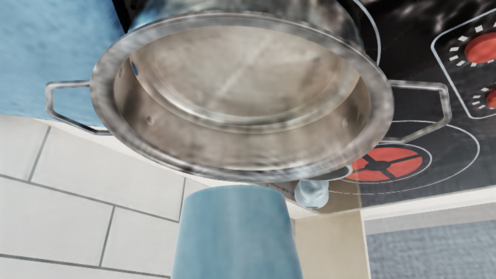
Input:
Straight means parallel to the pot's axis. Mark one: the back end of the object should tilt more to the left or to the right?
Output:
left

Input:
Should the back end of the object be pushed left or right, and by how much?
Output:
Left, 6°

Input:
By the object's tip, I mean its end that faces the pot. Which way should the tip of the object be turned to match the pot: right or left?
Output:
Right

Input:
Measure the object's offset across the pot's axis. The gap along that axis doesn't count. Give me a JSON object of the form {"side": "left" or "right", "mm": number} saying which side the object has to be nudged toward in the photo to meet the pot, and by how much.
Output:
{"side": "left", "mm": 0.9}

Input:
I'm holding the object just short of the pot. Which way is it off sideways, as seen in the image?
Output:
Right.
